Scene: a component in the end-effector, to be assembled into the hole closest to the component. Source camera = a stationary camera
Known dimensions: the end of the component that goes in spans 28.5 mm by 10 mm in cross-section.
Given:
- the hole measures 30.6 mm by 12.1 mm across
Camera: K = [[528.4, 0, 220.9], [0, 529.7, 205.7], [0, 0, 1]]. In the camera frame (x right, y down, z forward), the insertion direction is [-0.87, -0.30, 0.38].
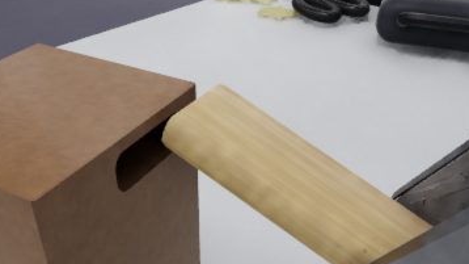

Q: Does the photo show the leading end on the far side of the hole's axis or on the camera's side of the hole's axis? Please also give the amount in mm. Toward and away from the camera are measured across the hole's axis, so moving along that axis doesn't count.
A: far side, 1.9 mm
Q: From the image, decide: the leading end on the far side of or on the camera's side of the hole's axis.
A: far side
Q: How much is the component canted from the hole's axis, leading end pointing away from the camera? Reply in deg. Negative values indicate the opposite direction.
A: -12.0
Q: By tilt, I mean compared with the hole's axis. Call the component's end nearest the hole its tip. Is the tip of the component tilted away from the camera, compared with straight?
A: No
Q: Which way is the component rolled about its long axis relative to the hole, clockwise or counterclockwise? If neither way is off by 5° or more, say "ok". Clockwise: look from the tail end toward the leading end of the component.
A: ok
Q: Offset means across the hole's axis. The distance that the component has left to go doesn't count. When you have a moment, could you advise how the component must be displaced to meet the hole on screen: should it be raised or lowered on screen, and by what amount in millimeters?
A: Lowered, 13.4 mm
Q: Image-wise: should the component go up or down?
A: Down
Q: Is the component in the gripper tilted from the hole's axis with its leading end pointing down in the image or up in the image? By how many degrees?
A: up, 17.9°
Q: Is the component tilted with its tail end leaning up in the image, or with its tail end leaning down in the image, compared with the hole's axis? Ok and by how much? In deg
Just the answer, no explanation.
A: down, 17.9°
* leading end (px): (191, 110)
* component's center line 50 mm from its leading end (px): (346, 219)
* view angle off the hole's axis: 58.7°
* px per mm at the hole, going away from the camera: 1.9
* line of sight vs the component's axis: 73.5°
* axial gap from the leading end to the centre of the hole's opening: 7.4 mm
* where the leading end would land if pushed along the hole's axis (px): (168, 104)
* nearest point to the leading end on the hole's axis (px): (174, 157)
